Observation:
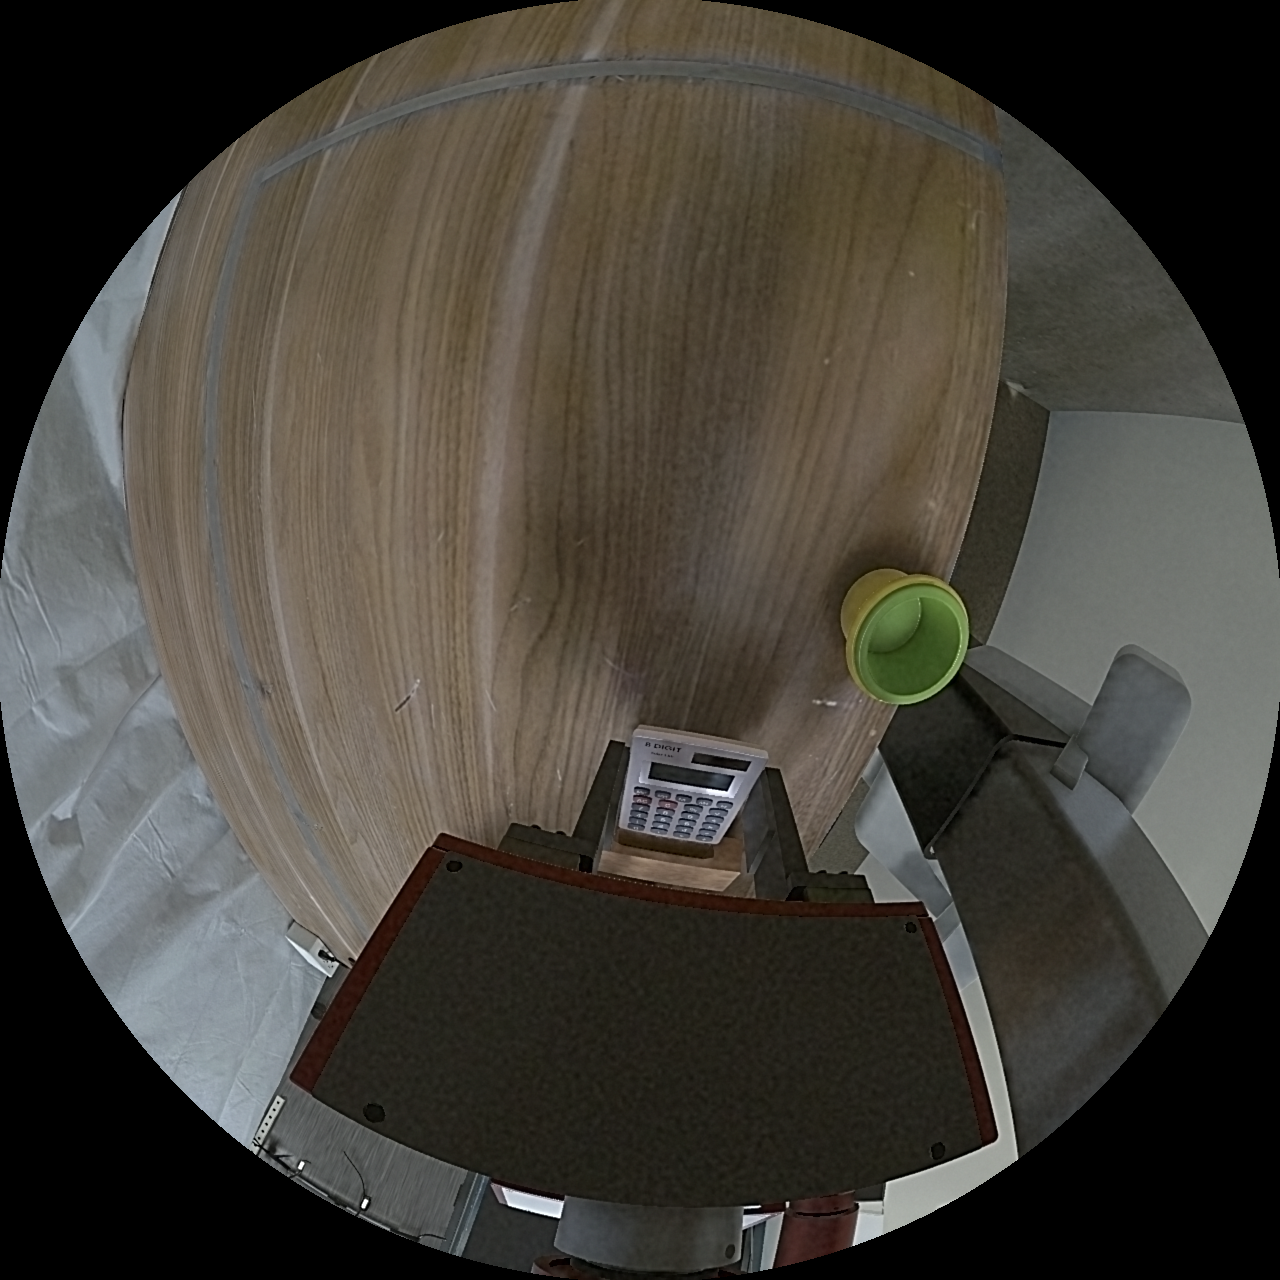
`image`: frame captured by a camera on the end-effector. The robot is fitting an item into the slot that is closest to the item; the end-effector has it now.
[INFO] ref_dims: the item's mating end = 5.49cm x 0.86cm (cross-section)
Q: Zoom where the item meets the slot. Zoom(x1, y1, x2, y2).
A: zoom(560, 680, 770, 890)
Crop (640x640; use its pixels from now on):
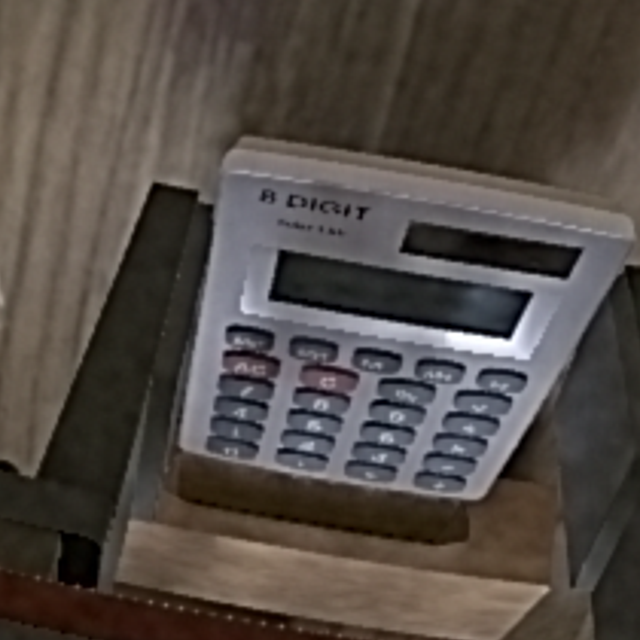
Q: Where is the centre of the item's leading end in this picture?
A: (331, 466)
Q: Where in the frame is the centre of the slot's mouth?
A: (317, 501)
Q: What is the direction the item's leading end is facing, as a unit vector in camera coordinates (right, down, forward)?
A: [-0.10, 0.75, 0.65]
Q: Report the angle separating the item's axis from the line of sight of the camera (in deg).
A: 26°
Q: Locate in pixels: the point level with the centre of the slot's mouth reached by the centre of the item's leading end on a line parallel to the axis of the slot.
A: (325, 481)
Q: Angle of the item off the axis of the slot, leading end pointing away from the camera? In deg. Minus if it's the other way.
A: -4
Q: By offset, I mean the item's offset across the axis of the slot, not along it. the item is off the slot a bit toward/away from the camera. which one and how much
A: away, 4.2 mm
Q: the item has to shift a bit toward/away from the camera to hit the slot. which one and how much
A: toward, 4.2 mm
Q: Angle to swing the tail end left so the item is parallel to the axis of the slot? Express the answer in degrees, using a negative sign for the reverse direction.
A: 1
